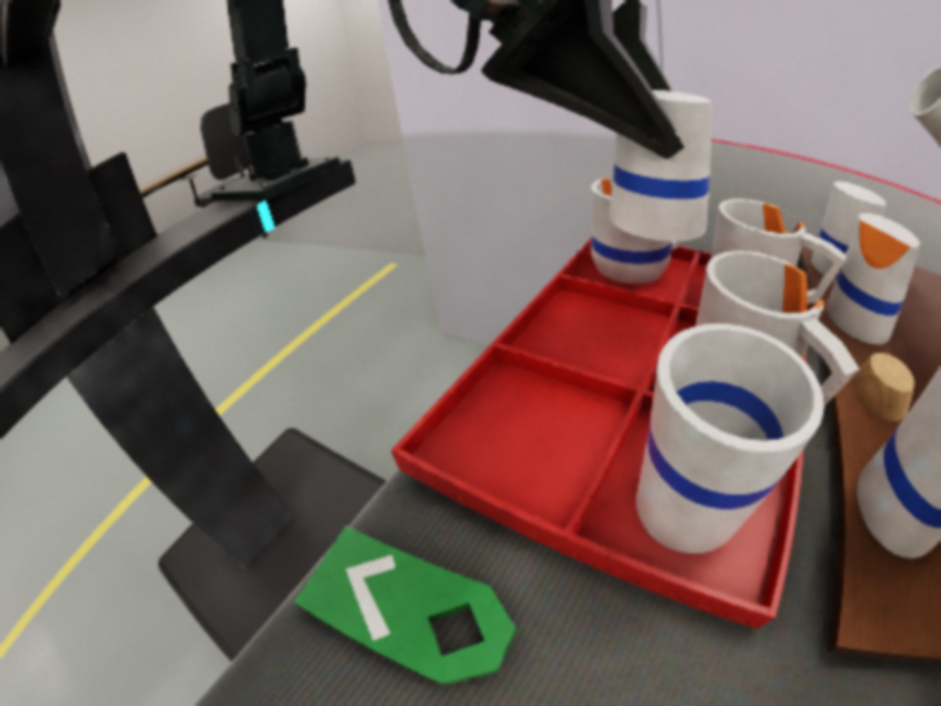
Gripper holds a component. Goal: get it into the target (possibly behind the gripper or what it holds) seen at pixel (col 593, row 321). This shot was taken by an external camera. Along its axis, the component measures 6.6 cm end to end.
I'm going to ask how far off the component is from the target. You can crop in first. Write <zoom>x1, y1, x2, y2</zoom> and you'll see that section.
<zoom>360, 70, 780, 490</zoom>
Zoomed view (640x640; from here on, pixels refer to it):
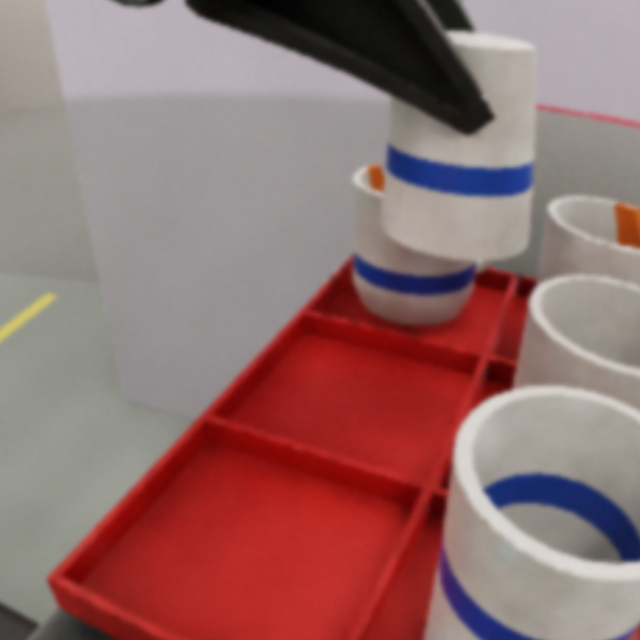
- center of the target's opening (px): (356,383)
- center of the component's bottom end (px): (454,228)
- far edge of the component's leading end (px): (451,203)
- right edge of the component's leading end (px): (527,237)
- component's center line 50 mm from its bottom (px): (463,86)
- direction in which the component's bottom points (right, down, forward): [0.12, 0.77, 0.63]
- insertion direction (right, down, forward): [0.13, 0.77, 0.63]
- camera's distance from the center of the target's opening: 23.5 cm
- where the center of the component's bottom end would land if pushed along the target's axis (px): (442,350)
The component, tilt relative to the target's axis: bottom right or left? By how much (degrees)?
left, 1°
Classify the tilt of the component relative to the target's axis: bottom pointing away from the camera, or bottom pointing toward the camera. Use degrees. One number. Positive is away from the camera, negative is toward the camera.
0
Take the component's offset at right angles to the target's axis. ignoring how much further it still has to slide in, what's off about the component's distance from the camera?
it's too far
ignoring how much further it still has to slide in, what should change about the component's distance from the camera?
make it closer
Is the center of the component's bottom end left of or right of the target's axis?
right
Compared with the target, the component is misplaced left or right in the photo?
Right
